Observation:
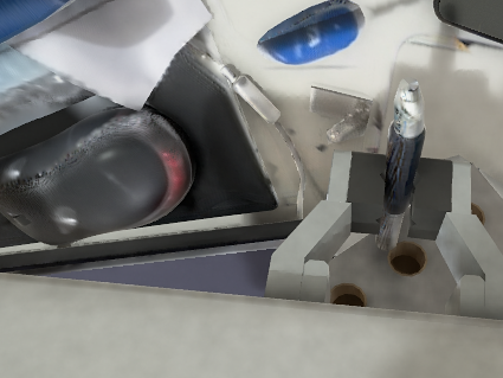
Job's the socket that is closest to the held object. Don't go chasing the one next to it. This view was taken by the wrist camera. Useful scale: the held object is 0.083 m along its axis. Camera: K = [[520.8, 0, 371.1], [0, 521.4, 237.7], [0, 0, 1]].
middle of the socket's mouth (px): (407, 258)
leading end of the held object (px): (386, 242)
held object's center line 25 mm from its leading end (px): (390, 209)
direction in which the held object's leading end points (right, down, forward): [-0.03, 0.42, 0.91]
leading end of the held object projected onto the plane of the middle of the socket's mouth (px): (385, 246)
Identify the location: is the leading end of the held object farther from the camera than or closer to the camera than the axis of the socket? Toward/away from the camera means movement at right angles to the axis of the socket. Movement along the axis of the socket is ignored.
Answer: farther
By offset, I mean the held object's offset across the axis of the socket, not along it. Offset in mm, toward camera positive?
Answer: -3 mm
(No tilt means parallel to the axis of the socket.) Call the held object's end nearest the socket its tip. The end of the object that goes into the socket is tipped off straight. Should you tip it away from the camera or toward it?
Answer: away
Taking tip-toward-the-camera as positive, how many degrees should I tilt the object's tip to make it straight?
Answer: -8 degrees
